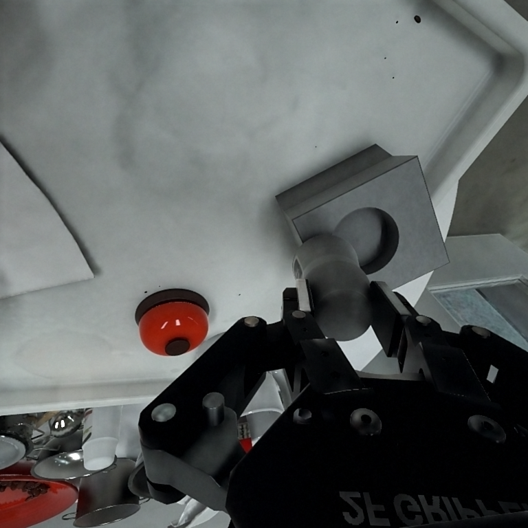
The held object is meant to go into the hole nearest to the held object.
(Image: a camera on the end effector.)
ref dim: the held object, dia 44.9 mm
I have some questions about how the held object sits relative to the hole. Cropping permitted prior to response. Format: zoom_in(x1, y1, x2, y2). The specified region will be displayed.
zoom_in(200, 140, 430, 370)
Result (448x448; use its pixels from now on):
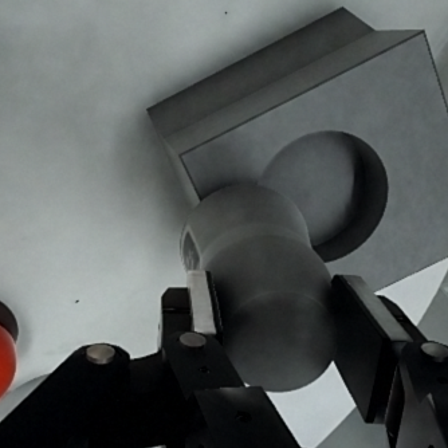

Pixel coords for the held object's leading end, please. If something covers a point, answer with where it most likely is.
(243, 245)

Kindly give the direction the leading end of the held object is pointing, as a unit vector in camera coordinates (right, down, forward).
[0.05, -0.35, 0.93]

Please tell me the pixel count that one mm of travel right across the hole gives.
2.7

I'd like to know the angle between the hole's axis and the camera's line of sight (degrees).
27°

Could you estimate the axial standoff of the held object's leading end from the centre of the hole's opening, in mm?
4.7 mm

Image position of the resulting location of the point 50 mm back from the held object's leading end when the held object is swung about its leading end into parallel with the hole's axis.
(292, 304)

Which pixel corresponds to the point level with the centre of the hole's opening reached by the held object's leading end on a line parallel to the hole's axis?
(240, 241)

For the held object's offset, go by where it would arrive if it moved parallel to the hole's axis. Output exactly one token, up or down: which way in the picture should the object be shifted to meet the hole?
up

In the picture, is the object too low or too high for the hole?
It's too low in the picture.

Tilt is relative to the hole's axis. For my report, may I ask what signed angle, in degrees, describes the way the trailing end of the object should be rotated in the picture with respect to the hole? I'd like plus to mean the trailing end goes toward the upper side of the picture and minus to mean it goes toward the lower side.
+2°

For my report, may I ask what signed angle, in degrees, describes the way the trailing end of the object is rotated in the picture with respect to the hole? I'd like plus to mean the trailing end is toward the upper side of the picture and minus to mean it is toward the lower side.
-2°

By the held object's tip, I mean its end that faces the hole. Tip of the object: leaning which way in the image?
Right

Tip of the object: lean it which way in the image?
Left
